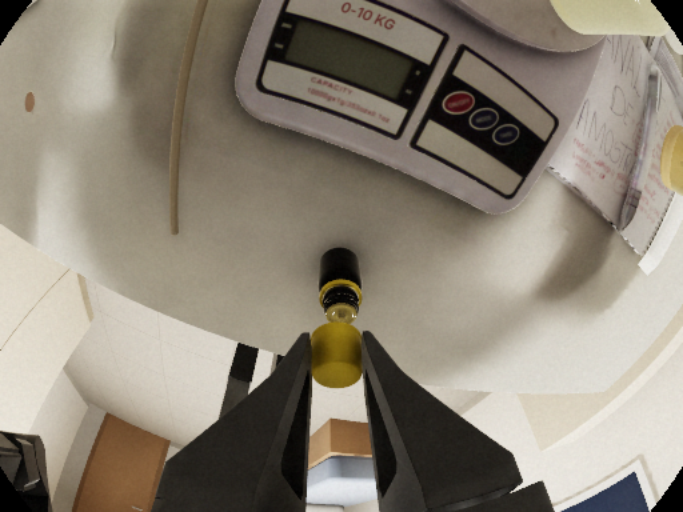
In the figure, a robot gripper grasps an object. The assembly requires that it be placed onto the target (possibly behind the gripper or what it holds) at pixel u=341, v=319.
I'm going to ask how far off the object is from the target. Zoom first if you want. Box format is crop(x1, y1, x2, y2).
crop(250, 270, 390, 410)
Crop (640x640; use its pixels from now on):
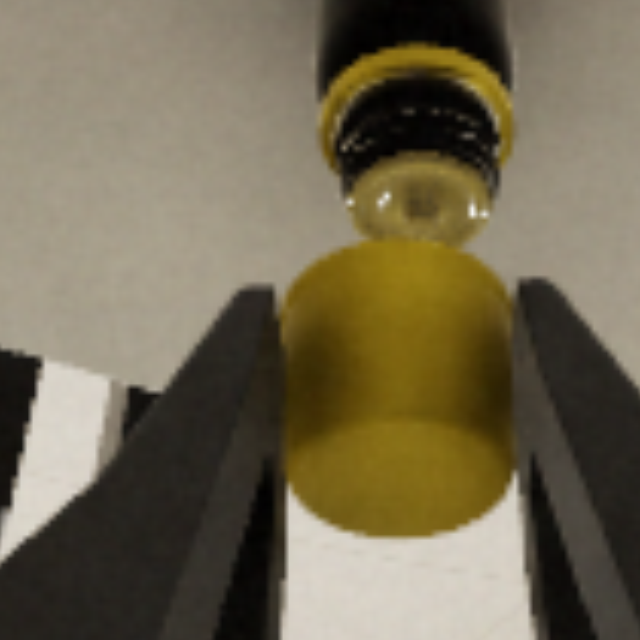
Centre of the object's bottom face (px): x=397, y=320
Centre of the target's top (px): x=421, y=228
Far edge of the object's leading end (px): x=400, y=394
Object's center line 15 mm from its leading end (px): x=399, y=446
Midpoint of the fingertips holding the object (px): x=397, y=334
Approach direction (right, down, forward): [-0.03, -0.53, 0.85]
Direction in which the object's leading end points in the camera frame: [-0.03, -0.49, 0.87]
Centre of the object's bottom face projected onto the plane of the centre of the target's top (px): x=394, y=185
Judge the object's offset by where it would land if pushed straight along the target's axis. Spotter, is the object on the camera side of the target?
Yes
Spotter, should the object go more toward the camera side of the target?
No
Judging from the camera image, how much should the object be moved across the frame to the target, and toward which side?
3 mm toward the right
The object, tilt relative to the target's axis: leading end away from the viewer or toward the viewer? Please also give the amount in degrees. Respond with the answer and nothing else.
Away, 3 degrees
